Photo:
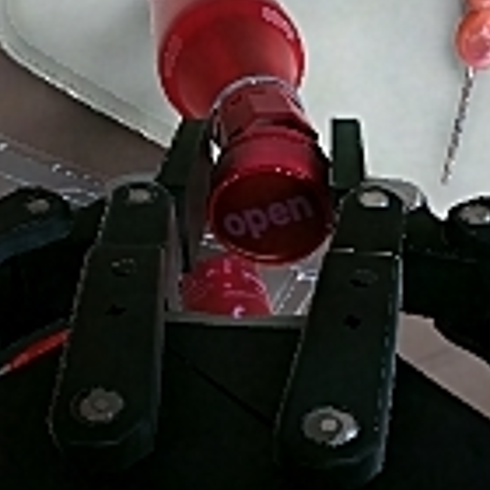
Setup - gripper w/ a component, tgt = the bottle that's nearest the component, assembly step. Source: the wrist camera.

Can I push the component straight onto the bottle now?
Not yet. Swing the component's back end 14° to the right and 6° away from the viewer, pivoting on its leading end. Move the component 2.6 mm to the right and 4.3 mm toward the viewer. Then guide it straight on.

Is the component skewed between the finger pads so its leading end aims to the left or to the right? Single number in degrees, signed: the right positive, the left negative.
0
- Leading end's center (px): x=272, y=180
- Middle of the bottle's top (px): x=272, y=153
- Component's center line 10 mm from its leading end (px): x=270, y=201
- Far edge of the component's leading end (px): x=293, y=227
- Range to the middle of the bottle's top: 16.5 cm
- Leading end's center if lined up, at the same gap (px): x=276, y=162
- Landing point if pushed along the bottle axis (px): x=269, y=171
